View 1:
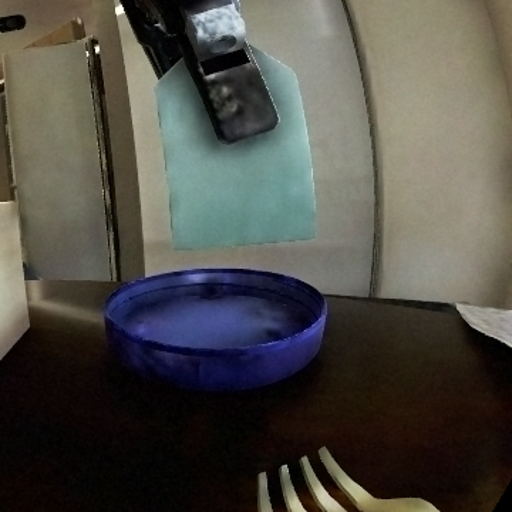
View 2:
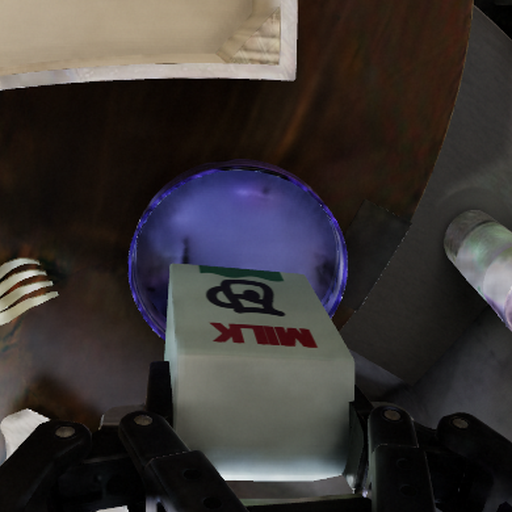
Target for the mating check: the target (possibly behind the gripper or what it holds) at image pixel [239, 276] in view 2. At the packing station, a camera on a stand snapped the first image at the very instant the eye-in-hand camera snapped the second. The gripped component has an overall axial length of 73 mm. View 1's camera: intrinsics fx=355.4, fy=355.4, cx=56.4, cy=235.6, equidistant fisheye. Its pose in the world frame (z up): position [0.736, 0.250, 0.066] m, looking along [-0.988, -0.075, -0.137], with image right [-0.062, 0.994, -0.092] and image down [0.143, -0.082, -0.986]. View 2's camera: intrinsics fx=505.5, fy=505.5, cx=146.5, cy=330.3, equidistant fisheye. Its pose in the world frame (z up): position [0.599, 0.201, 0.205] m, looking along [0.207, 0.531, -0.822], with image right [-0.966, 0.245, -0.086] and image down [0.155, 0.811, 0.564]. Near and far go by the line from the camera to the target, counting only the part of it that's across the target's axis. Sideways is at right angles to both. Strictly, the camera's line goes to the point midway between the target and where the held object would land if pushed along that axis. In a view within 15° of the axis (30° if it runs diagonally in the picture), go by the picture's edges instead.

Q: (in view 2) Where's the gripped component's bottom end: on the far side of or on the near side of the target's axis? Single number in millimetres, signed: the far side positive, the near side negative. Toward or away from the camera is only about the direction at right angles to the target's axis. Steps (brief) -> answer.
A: View 2: leading end at (231, 325), target at (239, 276)
View 1: leading end at (237, 237), target at (216, 298)
Let g be the gap along the axis, d the offset away from view 2's camera, and s the offset to the right in view 2
s ≈ -5.5 mm
In view 2 it looks 18.5 mm out along the axis: 0.48 g + 0.88 d + 0.02 s = 18.5
In view 1 it looks 23.3 mm out along the axis: 0.95 g + 0.11 d + 0.31 s = 23.3
Solving: g = 25.5 mm, d = 7.2 mm
So: 7.2
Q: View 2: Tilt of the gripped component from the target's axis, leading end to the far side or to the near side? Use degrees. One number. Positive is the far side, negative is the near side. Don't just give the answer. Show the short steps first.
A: If it were straight, the gripped component would be seen about 34° from end-on
It's seen about 33° from end-on
Its back end leans 34 - 33 = 1° to the near side, so its leading end points to the far side
So: 1
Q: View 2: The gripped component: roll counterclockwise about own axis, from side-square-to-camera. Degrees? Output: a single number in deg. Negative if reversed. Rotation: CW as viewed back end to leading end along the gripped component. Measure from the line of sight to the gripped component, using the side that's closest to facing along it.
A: -19
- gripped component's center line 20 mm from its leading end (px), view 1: (233, 185)
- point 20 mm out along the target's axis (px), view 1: (216, 250)
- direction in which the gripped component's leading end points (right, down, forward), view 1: [0.11, 0.99, 0.07]
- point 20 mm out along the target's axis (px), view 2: (243, 300)
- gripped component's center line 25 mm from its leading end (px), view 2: (239, 364)
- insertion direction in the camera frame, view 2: [0.09, -0.56, 0.82]
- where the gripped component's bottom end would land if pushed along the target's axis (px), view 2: (228, 292)
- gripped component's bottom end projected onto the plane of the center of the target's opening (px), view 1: (236, 300)
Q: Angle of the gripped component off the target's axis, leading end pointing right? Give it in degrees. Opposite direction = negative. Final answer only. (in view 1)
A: 3
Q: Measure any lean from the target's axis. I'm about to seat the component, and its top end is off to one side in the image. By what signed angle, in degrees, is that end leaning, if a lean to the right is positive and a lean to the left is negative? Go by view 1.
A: -3°
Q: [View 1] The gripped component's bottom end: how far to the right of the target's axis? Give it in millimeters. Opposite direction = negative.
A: 8.7
